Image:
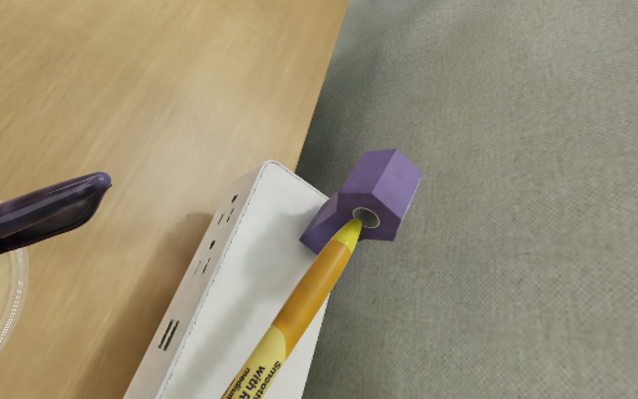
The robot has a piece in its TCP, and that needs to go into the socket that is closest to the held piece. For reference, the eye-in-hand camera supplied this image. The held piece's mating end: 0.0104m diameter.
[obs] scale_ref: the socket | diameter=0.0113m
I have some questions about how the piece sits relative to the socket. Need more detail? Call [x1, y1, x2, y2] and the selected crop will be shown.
[290, 170, 420, 300]
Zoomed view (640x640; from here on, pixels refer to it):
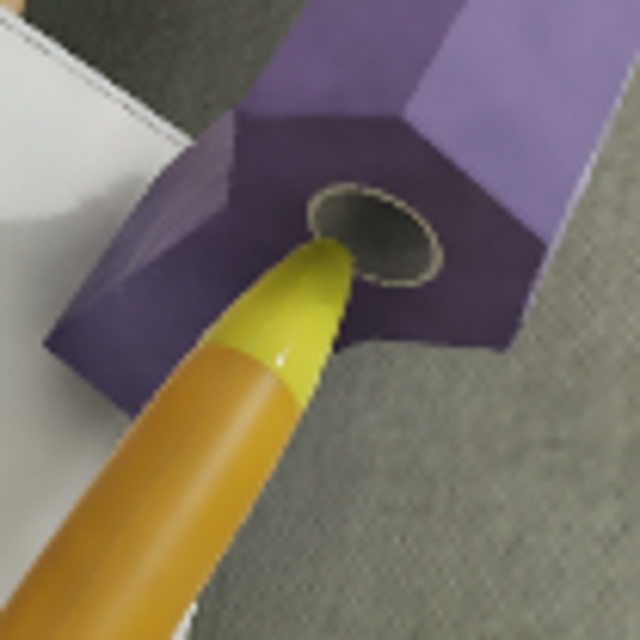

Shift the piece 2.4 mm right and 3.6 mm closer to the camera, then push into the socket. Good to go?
Not yet. Tilt the piece's rear end 3° right and 4° closer to the camera, pivoting on its leading end. Then make that move, and push it straight in.
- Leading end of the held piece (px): (333, 251)
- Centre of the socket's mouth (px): (373, 237)
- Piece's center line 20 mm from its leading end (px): (222, 421)
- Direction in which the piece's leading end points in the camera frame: [0.53, -0.68, 0.51]
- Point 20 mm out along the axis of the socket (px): (278, 409)

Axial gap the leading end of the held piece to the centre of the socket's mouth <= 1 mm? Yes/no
Yes
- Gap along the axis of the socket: 0.9 mm
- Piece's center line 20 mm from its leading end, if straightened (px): (237, 421)
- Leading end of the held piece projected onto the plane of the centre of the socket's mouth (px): (337, 244)
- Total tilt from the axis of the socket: 5°
